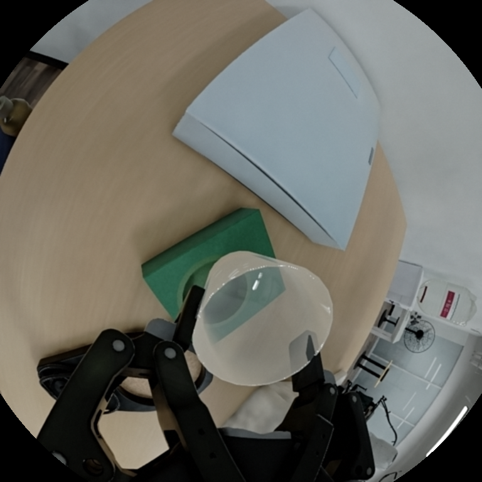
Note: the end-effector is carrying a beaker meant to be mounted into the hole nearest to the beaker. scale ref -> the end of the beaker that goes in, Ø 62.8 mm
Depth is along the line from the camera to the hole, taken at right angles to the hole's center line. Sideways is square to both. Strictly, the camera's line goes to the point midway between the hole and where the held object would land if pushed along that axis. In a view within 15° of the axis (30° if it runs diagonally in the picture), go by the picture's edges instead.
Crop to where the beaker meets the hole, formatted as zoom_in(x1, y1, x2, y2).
zoom_in(140, 200, 360, 420)
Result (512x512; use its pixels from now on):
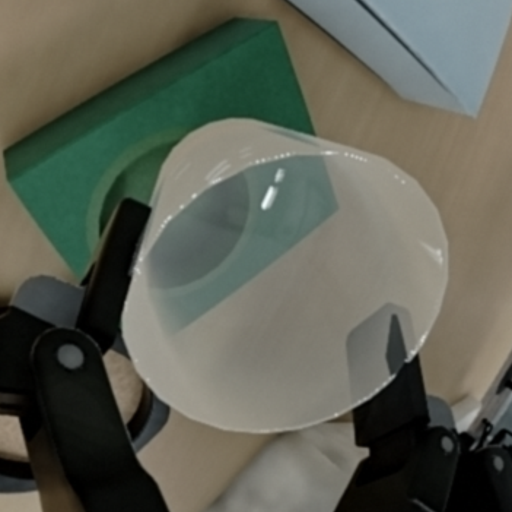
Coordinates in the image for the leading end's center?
(236, 198)
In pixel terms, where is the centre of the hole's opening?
(179, 219)
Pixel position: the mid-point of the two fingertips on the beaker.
(264, 262)
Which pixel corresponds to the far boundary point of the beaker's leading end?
(286, 248)
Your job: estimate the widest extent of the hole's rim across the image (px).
164
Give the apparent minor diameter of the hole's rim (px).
136
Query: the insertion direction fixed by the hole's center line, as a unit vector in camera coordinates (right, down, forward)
[-0.51, -0.19, 0.84]
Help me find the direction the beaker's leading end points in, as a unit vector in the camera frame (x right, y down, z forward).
[-0.17, -0.10, 0.98]
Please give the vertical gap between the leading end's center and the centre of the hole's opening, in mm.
17.7
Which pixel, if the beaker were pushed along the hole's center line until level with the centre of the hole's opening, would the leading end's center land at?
(213, 181)
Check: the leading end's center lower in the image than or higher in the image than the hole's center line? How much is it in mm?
20.4 mm higher
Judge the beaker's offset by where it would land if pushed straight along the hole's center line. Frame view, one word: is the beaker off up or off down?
up
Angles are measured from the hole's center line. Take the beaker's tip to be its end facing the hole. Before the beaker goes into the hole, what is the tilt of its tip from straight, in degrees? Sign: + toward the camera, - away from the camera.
-19°
